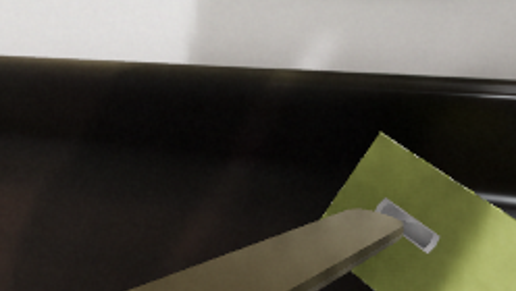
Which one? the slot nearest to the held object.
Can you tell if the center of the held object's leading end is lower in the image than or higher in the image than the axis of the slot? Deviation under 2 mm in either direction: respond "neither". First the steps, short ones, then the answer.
Leading end at (382, 220), slot at (405, 224)
Gap along the axis ≈ 12.4 mm
Pushed straight in, it lands at (405, 224)
Its miss has a component of 0.4 px up in the image
Scale that way ≈ 8.33 px/mm
Offset = 0.4 / 8.33 = 0.0 mm
Answer: neither

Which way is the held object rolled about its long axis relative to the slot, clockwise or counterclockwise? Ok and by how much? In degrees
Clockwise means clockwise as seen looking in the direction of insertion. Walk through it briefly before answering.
Across its leading end, its midline runs from (380, 226) to (383, 213)
Matched to the slot, that would run from (378, 225) to (385, 214)
So it's rolled about 20° counterclockwise
Answer: 20° counterclockwise

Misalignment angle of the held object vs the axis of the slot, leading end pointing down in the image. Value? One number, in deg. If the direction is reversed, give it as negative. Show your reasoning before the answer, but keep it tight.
Leading end at (382, 220)
20 mm back along its center line: (313, 252)
If it were straight, that would be at (324, 209)
The difference has a component of 43.6 px down in the image
At about 12.74 px/mm, that's 43.6 / 12.74 = 3.4 mm
Its back end leans asin(3.4 / 20) = 10° that way, so its leading end points up in the image
Answer: -10
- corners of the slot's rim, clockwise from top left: (387, 201), (435, 235), (425, 249), (377, 214)
